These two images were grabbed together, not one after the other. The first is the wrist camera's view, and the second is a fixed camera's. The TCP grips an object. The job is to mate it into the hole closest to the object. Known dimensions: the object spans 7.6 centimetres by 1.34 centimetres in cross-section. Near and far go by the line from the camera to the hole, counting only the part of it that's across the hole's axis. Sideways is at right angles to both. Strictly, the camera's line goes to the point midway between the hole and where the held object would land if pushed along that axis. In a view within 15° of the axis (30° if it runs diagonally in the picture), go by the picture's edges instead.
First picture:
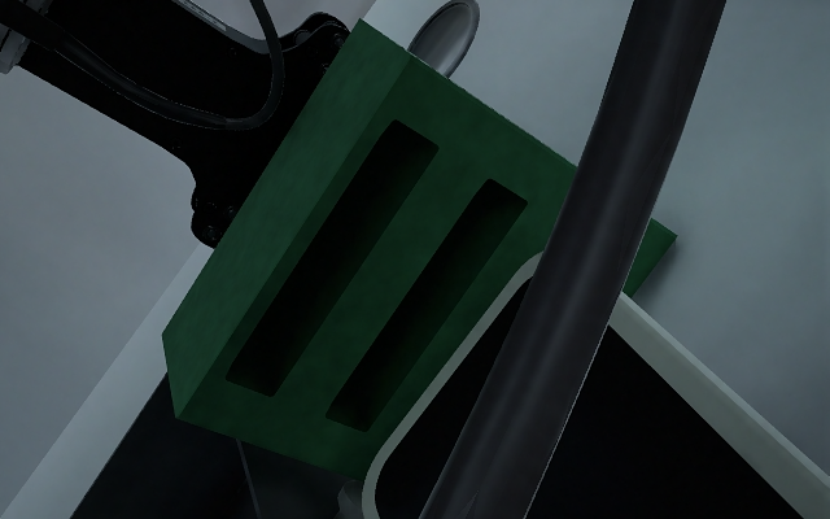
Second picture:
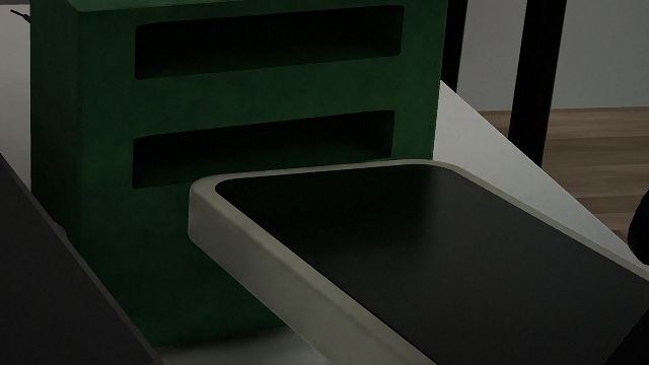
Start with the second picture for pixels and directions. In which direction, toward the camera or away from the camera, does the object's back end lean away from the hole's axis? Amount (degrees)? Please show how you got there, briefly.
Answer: If it were straight, the object would be seen about 35° from end-on
It's seen about 32° from end-on
Its back end leans 35 - 32 = 3° toward the camera, so its leading end points away from the camera
Final answer: toward, 3 degrees
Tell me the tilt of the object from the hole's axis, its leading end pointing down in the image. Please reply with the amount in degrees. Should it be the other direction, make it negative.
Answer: +4
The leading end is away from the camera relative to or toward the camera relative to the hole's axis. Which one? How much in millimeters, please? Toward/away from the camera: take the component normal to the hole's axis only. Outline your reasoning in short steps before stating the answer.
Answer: The second picture: leading end at (312, 189), hole at (267, 147)
The first picture: leading end at (466, 373), hole at (423, 311)
Let g be the gap along the axis, d the offset away from the second picture's camera, and s the offset downward in the second picture
s ≈ 0.5 mm
In the second picture it looks 15.8 mm out along the axis: 0.54 g + 0.84 d = 15.8
In the first picture it looks -0.3 mm across the axis (right is positive): 0.95 d - 0.33 s = -0.3
Solving: g = 29.5 mm, d = -0.1 mm
Final answer: toward, 0.1 mm
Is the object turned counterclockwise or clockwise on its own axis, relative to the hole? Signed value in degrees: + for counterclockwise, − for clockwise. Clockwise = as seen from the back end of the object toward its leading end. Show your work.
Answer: Across its leading end, its midline runs from (311, 213) to (314, 165)
Matched to the hole, that would run from (312, 213) to (313, 165)
So it's rolled about 2° clockwise
Final answer: -2
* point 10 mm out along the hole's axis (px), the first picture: (437, 330)
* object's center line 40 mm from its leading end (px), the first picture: (531, 478)
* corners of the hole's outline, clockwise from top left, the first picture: (487, 176), (529, 202), (366, 433), (322, 416)
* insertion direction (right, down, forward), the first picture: [-0.33, -0.43, 0.84]
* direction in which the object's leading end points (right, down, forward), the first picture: [-0.27, -0.39, 0.88]
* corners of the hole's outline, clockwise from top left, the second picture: (133, 137), (395, 108), (391, 157), (132, 189)
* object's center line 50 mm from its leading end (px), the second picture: (407, 254)
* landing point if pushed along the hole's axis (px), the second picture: (266, 148)
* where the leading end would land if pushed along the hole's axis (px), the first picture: (423, 313)
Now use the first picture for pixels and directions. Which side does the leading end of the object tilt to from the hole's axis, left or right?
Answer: right
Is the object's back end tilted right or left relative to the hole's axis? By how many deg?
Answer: left, 2 degrees
